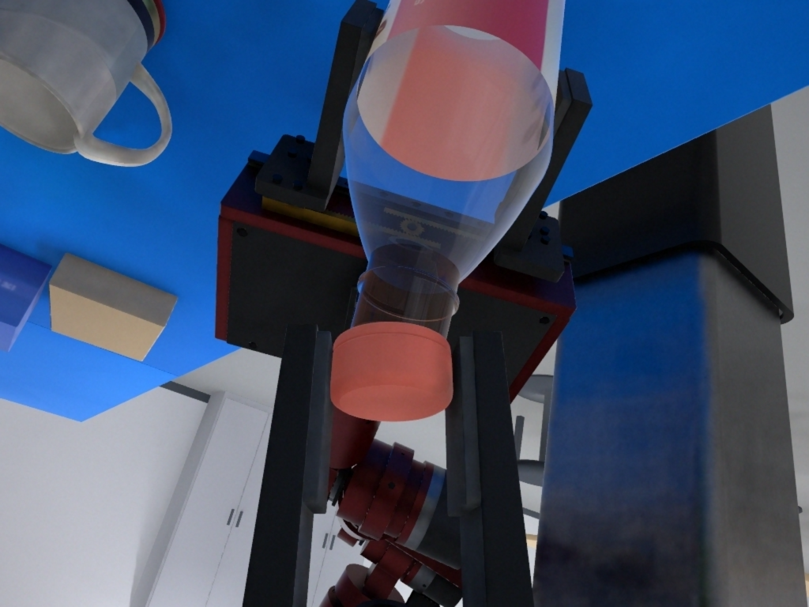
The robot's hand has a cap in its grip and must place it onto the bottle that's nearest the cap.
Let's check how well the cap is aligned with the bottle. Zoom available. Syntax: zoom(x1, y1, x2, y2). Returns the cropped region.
zoom(260, 280, 440, 460)
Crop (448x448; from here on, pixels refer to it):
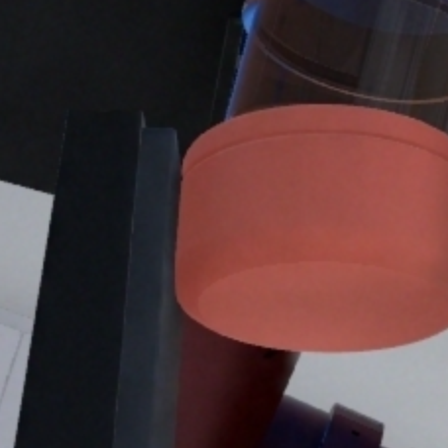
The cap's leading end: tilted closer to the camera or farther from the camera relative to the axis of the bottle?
farther
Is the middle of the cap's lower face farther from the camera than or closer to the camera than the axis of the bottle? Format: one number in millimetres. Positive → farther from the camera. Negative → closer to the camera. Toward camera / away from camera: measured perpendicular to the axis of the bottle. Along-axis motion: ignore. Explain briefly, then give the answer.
Leading end at (328, 169), bottle at (340, 153)
Gap along the axis ≈ 3.8 mm
Pushed straight on, it lands at (336, 135)
Its miss has a component of 16.8 px closer to the camera
Scale that way ≈ 3.55 px/mm
Offset = 16.8 / 3.55 = 4.7 mm
=> -4.7
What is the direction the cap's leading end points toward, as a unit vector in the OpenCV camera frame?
[0.01, -0.86, 0.51]
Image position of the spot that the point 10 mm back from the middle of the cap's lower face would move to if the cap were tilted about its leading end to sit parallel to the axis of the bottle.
(306, 262)
